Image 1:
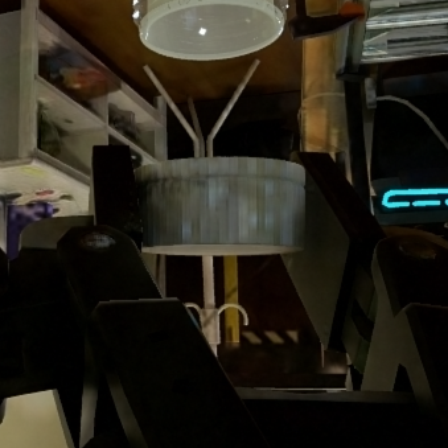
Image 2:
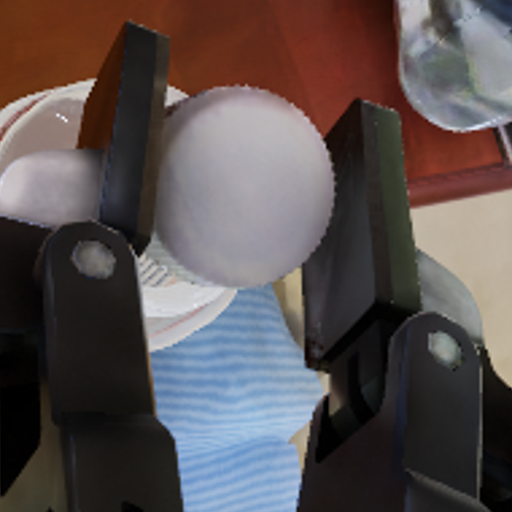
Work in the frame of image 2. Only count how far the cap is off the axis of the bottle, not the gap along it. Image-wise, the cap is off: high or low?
High
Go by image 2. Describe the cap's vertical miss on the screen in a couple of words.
Too far up
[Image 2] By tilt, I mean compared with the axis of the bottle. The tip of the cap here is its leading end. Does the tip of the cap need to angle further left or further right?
Further right
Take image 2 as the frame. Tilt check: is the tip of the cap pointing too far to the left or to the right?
left
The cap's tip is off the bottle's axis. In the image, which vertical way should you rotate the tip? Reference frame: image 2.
Up
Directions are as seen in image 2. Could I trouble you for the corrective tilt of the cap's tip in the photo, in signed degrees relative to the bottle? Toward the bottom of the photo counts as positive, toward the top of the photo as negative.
-6°
